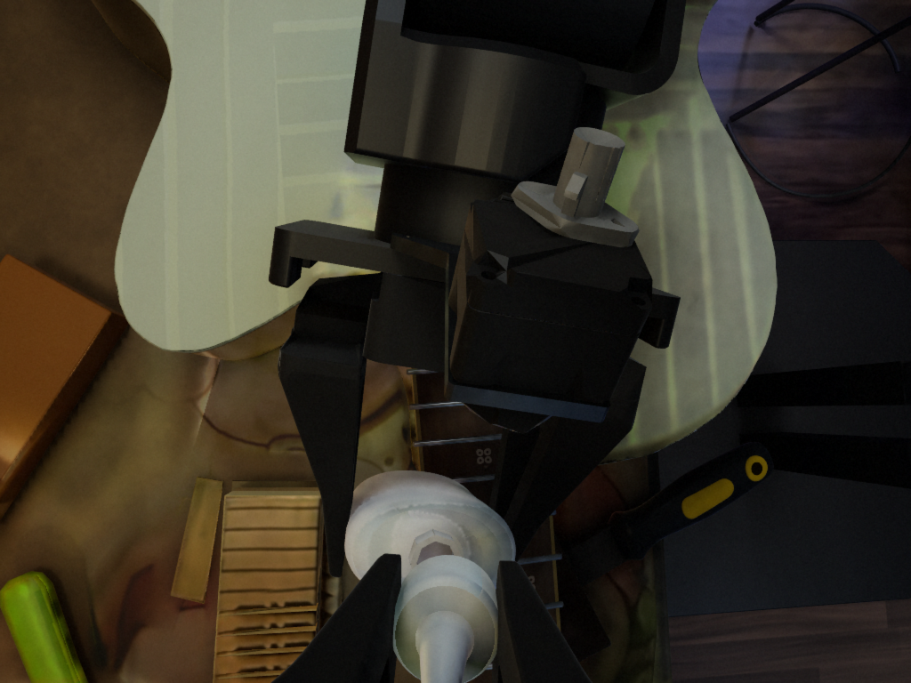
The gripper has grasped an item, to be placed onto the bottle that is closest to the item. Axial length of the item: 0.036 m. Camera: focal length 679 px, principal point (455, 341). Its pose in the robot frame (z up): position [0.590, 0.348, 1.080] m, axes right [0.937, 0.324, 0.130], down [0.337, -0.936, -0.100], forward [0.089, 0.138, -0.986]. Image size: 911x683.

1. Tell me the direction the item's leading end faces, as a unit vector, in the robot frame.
[0.11, 0.13, -0.99]
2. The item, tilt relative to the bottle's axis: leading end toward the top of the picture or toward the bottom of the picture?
up
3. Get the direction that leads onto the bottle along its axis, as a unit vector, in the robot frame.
[0.00, 0.00, -1.00]
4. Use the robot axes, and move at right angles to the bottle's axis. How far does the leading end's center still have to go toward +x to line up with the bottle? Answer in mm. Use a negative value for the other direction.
4.9
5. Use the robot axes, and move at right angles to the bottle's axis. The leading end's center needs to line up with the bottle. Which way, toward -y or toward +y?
-y
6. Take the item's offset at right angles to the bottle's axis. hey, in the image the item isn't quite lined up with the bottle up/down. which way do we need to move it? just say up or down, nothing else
down
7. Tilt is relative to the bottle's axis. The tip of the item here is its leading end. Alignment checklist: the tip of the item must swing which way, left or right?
left
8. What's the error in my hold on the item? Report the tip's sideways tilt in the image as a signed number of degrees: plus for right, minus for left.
9°
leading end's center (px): (447, 606)
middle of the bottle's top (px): (436, 561)
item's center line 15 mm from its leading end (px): (444, 646)
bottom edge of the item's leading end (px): (447, 657)
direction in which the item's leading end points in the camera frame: [0.02, 0.01, 1.00]
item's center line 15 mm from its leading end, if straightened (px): (460, 636)
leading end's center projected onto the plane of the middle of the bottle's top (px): (421, 543)
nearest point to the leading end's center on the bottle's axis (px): (470, 632)
